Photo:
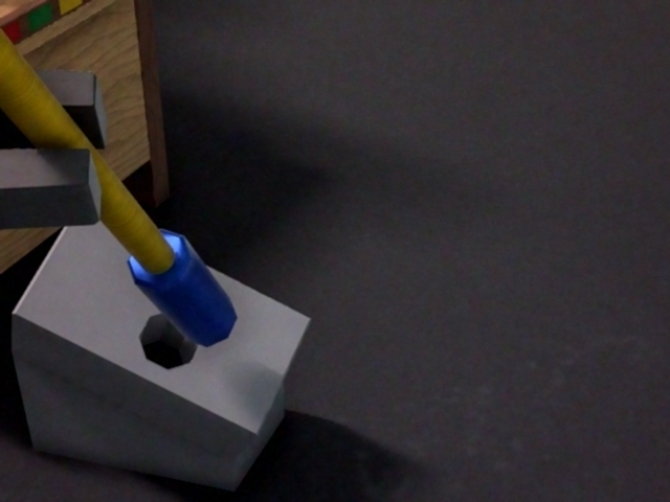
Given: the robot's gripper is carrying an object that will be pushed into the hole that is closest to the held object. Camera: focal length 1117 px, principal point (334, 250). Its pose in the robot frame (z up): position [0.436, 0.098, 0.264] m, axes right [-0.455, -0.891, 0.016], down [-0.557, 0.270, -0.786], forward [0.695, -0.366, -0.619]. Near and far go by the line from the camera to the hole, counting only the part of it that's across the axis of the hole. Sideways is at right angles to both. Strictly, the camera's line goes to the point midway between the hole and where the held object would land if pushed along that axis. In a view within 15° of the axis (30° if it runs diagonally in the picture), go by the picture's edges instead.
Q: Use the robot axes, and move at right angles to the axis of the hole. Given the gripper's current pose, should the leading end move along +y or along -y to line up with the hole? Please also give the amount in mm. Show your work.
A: Move right ≈ -7.0 mm, along [-0.60, -0.70, -0.39]
Move farther from the camera ≈ -4.0 mm, along [0.59, -0.71, 0.38]
y: -7.0 × -0.7 + -4.0 × -0.71 = 7.7 mm
=> +y, 7.7 mm

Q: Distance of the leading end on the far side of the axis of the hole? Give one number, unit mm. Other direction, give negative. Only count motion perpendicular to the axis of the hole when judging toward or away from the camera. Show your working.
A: Leading end at (210, 320), hole at (170, 339)
Gap along the axis ≈ 15.8 mm
Pushed straight in, it lands at (200, 338)
Its miss has a component of 14.5 px farther from the camera
Scale that way ≈ 3.6 px/mm
Offset = 14.5 / 3.6 = 4.0 mm
=> 4.0

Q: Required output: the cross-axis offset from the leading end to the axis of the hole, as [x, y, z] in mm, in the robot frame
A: [1.8, 7.8, 1.2]

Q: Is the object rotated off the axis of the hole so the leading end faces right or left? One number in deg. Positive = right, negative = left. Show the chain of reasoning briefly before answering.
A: Leading end at (210, 320)
50 mm back along its center line: (145, 243)
If it were straight, that would be at (247, 251)
The difference has a component of 95.4 px left
At about 4.7 px/mm, that's 95.4 / 4.7 = 20.3 mm
Its rear end leans asin(20.3 / 50) = 24° that way, so its leading end points right
=> 24

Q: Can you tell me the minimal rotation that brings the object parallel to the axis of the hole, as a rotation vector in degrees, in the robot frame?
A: [19, -11, 12]
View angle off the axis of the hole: 18°
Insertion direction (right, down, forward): [-0.26, 0.35, 0.90]
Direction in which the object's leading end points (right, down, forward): [0.18, 0.39, 0.90]
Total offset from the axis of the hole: 8.1 mm
